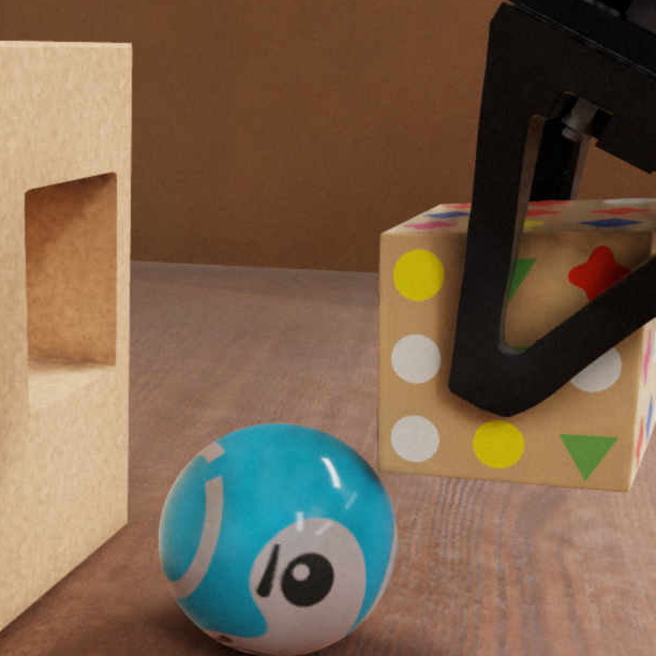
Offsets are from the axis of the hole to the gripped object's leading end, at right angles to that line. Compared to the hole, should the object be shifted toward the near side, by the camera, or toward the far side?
Toward the near side, 4 mm.
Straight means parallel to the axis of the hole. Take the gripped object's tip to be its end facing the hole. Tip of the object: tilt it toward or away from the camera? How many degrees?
Toward, 5°
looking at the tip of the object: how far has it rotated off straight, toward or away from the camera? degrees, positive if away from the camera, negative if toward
+5°
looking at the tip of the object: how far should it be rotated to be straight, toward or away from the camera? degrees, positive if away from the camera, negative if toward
-5°
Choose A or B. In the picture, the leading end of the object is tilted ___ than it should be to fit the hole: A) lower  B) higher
A
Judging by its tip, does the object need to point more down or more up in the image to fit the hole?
up
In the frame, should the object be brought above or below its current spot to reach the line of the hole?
Above
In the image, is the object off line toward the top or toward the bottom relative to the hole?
Toward the bottom
